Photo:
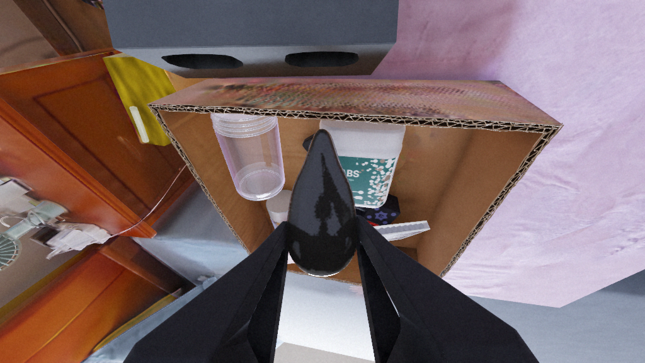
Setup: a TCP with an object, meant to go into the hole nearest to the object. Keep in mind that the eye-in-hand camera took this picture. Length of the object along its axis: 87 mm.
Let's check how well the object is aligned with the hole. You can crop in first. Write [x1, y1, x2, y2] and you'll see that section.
[170, 0, 490, 320]
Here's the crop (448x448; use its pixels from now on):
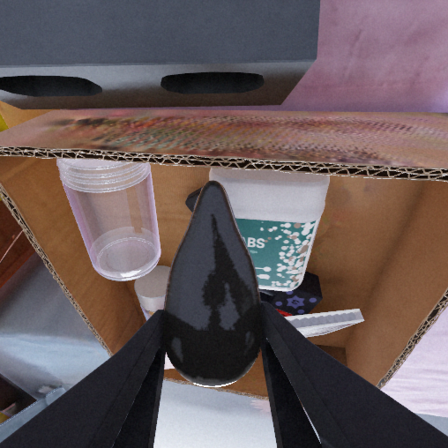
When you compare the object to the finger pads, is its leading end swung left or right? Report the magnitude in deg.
right, 1°
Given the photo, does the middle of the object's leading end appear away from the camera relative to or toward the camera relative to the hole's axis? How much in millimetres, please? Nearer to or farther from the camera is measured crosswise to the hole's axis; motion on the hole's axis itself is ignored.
away, 3.6 mm
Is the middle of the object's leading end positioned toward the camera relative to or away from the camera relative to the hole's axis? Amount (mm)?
away, 3.6 mm
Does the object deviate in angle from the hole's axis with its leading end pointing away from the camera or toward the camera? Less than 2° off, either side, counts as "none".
away
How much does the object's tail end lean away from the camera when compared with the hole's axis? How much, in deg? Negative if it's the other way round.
-19
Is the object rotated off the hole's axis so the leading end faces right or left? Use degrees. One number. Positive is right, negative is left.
1
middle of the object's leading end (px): (213, 181)
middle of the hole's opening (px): (212, 83)
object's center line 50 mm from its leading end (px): (212, 296)
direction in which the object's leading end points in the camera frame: [0.00, -1.00, 0.09]
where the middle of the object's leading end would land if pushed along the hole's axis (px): (211, 87)
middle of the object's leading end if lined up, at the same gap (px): (213, 180)
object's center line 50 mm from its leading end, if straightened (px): (214, 288)
